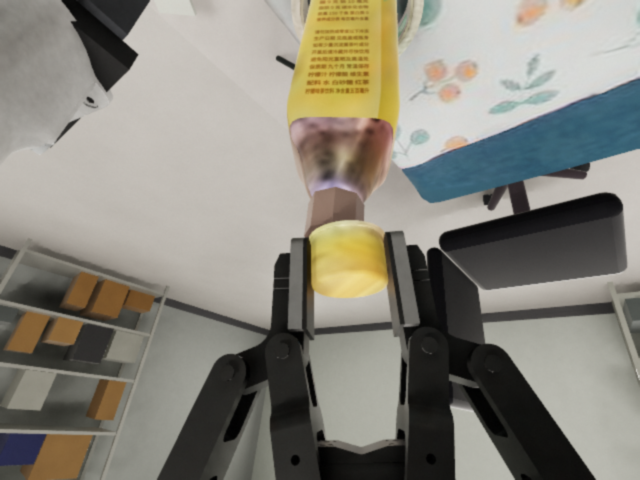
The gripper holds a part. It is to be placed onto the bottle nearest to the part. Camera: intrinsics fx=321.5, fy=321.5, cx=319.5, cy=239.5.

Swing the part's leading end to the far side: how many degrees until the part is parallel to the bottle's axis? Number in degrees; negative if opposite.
2
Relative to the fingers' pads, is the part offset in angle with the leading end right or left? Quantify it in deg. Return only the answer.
0°
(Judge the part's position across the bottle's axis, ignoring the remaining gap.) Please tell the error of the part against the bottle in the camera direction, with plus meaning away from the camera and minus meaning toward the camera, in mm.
-6.7 mm
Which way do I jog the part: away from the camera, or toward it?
away
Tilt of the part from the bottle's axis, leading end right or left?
Left
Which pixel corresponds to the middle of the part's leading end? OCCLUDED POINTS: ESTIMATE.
[346, 238]
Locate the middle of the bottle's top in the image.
[333, 237]
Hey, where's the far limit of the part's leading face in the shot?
[344, 254]
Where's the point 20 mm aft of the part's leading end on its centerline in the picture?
[349, 283]
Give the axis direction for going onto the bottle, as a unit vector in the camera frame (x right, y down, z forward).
[0.10, -0.88, 0.47]
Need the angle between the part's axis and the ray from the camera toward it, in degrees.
64°
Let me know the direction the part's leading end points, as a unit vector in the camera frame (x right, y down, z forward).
[-0.03, -0.89, 0.45]
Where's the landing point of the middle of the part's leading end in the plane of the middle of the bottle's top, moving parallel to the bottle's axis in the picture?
[347, 231]
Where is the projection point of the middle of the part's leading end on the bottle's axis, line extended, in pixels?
[332, 244]
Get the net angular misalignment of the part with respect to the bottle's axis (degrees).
7°
